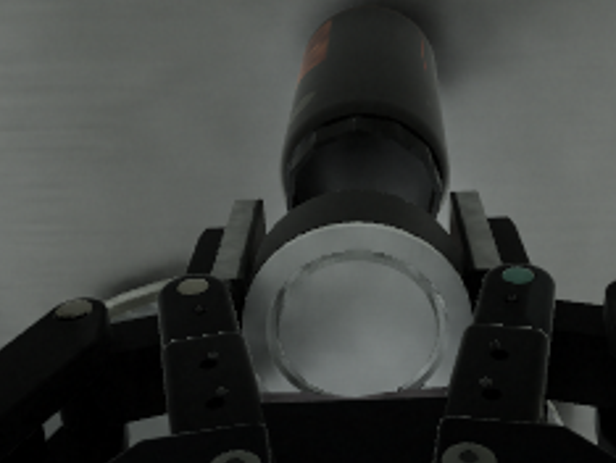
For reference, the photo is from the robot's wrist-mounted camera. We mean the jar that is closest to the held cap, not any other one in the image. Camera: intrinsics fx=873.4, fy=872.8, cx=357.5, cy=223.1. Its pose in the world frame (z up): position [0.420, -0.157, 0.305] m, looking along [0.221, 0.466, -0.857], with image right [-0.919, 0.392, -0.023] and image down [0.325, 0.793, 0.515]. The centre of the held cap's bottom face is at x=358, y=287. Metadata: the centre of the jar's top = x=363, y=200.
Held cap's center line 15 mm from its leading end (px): x=357, y=327
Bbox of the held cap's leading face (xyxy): [252, 189, 464, 375]
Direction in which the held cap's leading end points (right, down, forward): [0.01, -0.41, 0.91]
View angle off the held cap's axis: 28 degrees
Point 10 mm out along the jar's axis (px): x=362, y=222
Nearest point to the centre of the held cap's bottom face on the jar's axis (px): x=360, y=286
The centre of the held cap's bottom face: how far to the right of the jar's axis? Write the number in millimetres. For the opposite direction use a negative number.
-0.4
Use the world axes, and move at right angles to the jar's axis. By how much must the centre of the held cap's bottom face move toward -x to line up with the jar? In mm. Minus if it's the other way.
+0.5
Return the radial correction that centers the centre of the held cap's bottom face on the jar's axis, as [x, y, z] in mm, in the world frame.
[-0.5, 0.0, 0.0]
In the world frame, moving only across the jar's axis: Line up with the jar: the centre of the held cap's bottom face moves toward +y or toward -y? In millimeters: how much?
0.0 mm
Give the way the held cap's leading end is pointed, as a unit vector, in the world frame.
[0.06, 0.10, -0.99]
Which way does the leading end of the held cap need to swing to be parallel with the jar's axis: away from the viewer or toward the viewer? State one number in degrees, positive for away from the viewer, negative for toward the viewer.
-7
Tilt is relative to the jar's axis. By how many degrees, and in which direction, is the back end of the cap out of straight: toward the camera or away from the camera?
7°, toward the camera
